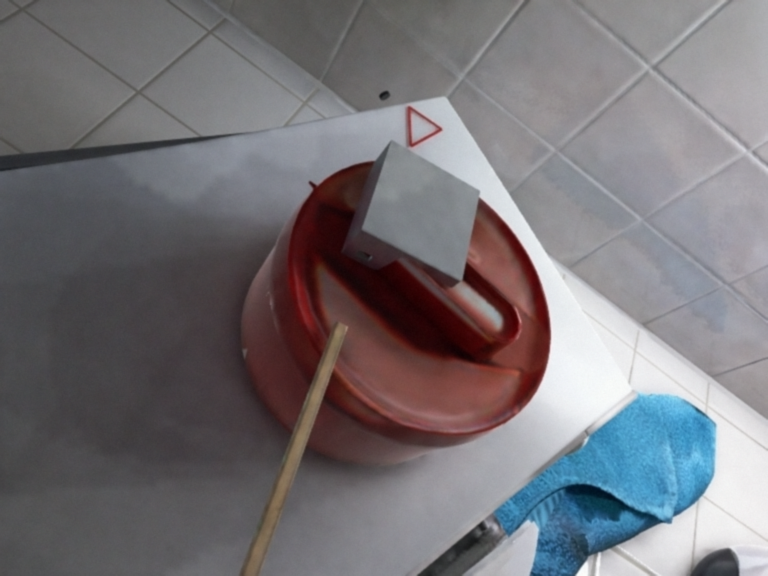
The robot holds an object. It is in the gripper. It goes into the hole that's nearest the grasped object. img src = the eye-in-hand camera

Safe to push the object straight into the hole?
Not yet. Tilt the object's back end 5° farther from the camera, pivoting on its leading end. Move the object 1.8 mm farther from the camera. Then slide it straight in.
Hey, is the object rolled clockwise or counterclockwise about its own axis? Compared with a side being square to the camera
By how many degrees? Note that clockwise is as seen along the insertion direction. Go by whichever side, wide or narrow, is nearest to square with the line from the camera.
Hard to tell from this view: somewhere between 19° clockwise and 14° counterclockwise. I'd look again from closer, or from another side.
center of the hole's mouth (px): [363, 256]
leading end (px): [340, 325]
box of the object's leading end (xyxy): [333, 320, 348, 330]
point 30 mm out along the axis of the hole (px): [342, 321]
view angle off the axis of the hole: 54°
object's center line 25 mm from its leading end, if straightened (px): [320, 390]
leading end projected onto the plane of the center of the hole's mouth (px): [364, 253]
